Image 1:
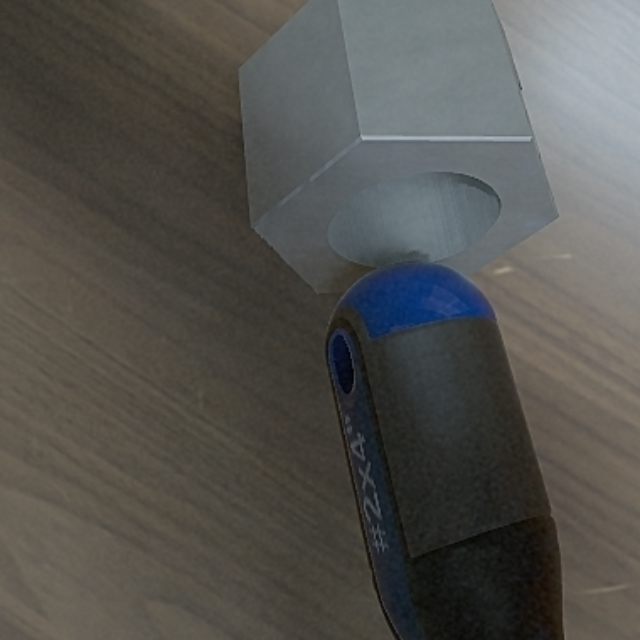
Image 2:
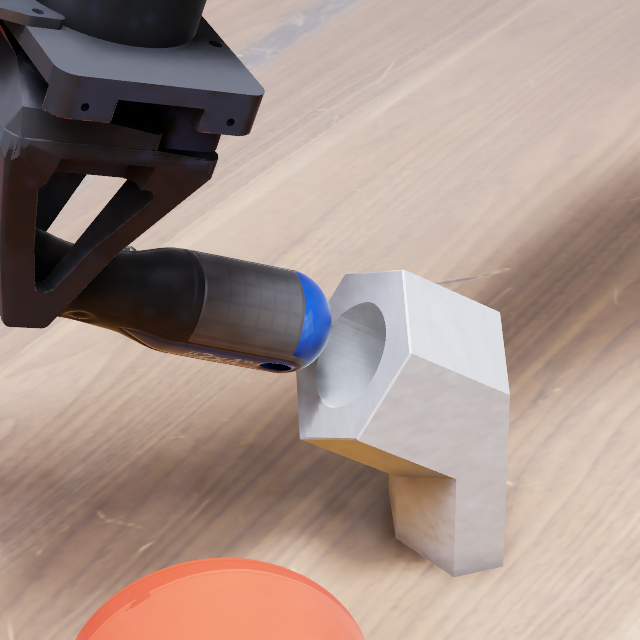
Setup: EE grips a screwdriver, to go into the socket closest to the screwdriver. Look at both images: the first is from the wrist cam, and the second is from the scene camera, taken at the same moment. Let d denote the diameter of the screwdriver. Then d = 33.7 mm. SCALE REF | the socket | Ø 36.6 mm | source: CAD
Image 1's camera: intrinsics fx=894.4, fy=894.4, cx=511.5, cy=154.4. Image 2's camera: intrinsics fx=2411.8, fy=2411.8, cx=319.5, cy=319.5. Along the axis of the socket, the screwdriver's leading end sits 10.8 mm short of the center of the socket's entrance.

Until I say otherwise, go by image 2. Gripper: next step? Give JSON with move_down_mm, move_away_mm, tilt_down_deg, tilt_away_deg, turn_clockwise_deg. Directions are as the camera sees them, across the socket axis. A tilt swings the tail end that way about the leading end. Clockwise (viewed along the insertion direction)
{"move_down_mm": 4.2, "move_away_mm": -4.4, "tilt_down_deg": -10, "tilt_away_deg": -2, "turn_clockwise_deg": 0}
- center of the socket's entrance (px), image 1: (415,223)
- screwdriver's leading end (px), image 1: (395,270)
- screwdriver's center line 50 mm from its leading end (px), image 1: (459,529)
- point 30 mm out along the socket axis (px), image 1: (442,355)
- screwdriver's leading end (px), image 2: (322,328)
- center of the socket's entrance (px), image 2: (350,354)
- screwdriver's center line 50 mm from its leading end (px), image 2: (186,302)
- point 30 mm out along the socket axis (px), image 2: (276,324)
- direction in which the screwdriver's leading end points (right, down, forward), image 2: [0.86, 0.17, 0.48]
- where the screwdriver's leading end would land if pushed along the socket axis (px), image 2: (348,339)
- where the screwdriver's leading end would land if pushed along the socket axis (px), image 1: (386,224)

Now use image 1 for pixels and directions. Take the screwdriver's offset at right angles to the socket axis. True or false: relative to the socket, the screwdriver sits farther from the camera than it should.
False

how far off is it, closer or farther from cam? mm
closer, 1.6 mm
